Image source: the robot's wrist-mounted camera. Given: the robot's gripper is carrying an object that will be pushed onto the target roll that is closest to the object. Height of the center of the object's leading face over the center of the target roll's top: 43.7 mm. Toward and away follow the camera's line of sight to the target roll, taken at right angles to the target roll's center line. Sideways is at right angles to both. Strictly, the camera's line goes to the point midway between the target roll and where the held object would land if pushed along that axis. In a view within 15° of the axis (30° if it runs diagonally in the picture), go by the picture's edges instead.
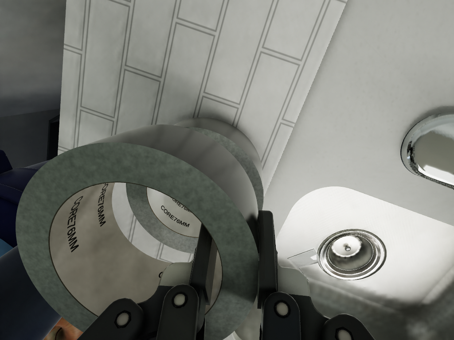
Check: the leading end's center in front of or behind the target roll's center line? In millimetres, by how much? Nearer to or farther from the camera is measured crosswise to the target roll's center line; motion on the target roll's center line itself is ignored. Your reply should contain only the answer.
8.4 mm in front

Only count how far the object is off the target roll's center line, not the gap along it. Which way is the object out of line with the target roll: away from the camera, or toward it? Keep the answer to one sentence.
It is out of line toward the camera.

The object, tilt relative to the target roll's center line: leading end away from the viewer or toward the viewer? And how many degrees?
1.7 deg away

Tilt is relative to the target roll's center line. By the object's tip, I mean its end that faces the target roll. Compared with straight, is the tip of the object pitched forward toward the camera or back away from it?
The tip is pitched back away from the camera.
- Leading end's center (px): (171,212)
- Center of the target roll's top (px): (192,196)
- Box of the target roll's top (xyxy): [125, 126, 263, 253]
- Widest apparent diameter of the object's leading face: 176 px
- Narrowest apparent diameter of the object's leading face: 150 px
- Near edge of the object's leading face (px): (214,138)
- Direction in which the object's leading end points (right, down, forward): [0.11, -0.31, 0.94]
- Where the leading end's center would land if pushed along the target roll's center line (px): (189,184)
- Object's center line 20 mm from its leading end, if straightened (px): (159,230)
